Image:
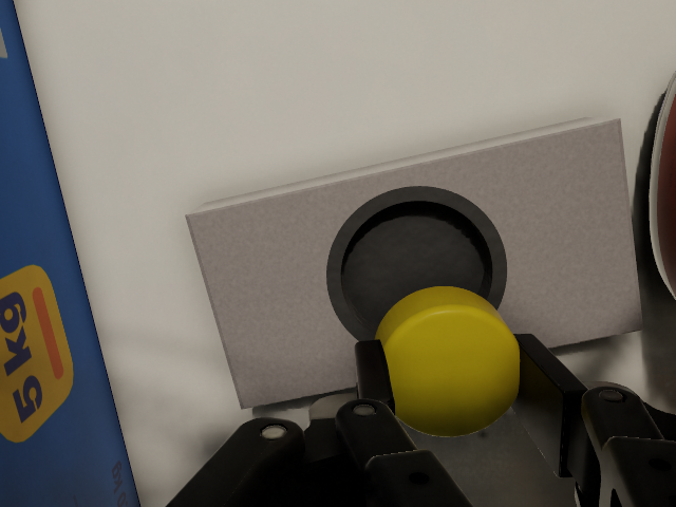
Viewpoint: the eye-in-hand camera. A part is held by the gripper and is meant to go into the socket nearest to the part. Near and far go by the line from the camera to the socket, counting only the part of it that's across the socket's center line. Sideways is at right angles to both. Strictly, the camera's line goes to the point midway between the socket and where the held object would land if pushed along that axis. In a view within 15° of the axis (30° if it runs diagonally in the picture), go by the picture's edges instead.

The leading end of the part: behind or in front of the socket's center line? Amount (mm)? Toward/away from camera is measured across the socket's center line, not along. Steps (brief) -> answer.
Leading end at (440, 349), socket at (416, 275)
Gap along the axis ≈ 1.0 mm
Pushed straight in, it lands at (440, 348)
Its miss has a component of 76.1 px away from the viewer
Scale that way ≈ 3.23 px/mm
Offset = 76.1 / 3.23 = 23.6 mm
Answer: 23.6 mm behind
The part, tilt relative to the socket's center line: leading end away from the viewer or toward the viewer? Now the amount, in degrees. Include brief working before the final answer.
If it were straight, the part would be seen about 25° from end-on
It's seen about 26° from end-on
Its back end leans 26 - 25 = 1° away from the viewer, so its leading end points toward the viewer
Answer: 1° toward
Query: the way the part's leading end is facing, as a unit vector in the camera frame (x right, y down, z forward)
[0.02, -0.27, 0.96]
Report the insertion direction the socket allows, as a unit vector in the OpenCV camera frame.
[0.02, -0.24, 0.97]
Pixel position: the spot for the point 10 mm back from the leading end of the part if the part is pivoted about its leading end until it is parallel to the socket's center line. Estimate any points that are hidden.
(446, 364)
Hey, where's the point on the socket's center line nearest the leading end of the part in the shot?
(416, 276)
